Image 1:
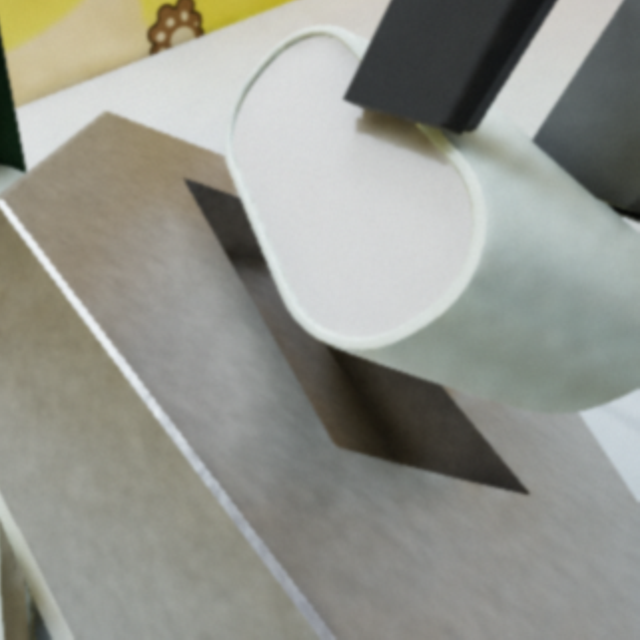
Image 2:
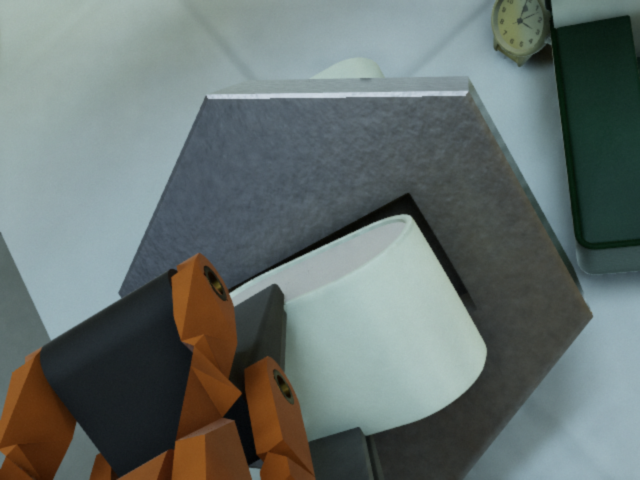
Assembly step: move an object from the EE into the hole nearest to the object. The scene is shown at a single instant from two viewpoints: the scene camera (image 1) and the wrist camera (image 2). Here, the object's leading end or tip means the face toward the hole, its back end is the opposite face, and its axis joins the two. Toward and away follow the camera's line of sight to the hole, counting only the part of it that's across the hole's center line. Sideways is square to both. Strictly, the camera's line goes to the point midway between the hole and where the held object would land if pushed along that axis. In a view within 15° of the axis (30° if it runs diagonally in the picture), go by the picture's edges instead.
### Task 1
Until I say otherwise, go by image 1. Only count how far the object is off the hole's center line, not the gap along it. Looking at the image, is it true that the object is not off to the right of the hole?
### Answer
Yes
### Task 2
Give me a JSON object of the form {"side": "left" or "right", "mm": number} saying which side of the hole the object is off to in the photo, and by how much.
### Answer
{"side": "left", "mm": 5.0}
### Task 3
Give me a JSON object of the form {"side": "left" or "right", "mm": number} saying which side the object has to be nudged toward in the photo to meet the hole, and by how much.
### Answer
{"side": "right", "mm": 5.0}
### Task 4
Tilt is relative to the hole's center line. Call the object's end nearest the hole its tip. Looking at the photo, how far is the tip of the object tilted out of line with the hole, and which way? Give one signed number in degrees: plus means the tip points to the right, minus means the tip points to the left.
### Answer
-7°
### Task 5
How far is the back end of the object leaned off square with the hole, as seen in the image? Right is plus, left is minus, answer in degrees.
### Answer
7°
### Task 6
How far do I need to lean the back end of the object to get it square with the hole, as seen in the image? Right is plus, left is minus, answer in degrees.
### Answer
-7°
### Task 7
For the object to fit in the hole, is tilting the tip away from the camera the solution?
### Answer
No
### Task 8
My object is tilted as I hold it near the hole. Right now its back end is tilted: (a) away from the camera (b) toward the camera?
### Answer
b
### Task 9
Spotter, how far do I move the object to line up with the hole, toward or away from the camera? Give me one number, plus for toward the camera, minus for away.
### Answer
+3.7 mm
